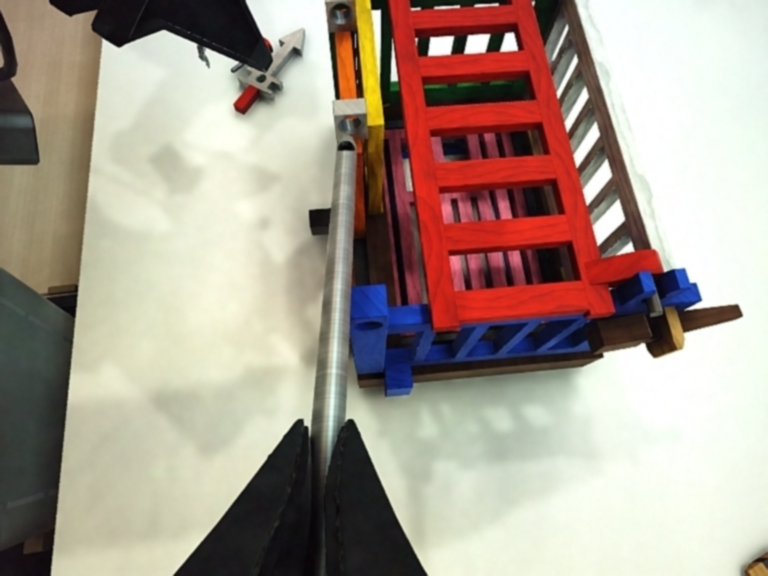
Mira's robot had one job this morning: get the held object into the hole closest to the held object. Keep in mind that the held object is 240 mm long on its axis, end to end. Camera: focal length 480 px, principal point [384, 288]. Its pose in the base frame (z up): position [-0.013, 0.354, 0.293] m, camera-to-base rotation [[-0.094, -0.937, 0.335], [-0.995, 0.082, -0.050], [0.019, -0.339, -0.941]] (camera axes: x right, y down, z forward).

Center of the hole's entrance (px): [351, 125]
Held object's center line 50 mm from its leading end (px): [341, 226]
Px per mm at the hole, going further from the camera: 1.6
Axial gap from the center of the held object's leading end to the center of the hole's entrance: 16 mm
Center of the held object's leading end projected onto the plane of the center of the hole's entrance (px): [344, 106]
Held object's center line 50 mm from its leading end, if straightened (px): [357, 255]
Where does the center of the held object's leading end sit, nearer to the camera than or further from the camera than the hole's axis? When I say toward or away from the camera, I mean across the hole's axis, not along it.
Nearer
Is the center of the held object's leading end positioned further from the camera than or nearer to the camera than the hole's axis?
Nearer
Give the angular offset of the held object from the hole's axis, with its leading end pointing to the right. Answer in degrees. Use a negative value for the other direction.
5
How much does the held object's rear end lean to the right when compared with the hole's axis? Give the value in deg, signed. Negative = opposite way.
-5
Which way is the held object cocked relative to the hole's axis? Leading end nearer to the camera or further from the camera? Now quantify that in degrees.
Further, 20°
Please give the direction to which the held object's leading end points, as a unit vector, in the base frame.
[0.93, -0.08, -0.35]
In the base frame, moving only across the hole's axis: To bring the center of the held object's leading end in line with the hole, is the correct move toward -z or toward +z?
-z
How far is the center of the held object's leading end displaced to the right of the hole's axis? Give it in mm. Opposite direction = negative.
-2
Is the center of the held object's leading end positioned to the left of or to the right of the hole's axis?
Left
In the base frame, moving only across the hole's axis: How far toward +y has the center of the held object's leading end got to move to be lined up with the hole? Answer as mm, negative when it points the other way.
-2
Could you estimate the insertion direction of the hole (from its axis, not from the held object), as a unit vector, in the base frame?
[1.00, 0.00, -0.01]
